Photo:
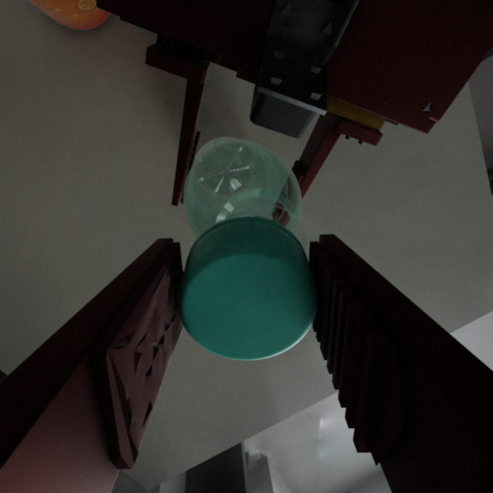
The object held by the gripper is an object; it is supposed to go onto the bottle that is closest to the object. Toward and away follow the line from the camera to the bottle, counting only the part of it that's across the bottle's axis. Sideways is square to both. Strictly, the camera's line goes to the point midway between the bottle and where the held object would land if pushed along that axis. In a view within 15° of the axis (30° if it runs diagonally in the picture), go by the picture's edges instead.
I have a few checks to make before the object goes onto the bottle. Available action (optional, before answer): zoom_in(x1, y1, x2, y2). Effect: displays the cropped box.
zoom_in(110, 120, 350, 360)
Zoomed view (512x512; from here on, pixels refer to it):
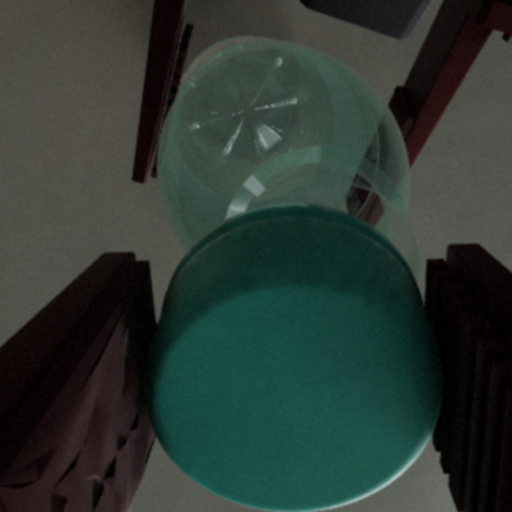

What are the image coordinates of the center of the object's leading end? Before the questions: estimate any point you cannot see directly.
[292, 324]

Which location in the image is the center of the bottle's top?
[317, 241]

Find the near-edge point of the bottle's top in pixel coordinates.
[282, 154]

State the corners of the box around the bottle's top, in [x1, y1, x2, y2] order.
[222, 147, 408, 327]

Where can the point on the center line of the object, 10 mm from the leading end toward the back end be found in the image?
[293, 368]

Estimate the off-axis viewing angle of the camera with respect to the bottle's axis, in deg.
21

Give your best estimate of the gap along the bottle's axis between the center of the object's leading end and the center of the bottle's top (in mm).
32

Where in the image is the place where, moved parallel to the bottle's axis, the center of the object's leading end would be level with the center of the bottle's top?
[269, 244]

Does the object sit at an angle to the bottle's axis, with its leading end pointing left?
No

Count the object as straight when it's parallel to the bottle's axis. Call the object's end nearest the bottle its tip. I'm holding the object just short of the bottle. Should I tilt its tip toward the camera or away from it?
Away from the camera.

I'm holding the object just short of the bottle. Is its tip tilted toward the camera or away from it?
Toward the camera.

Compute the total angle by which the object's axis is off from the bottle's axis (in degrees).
8
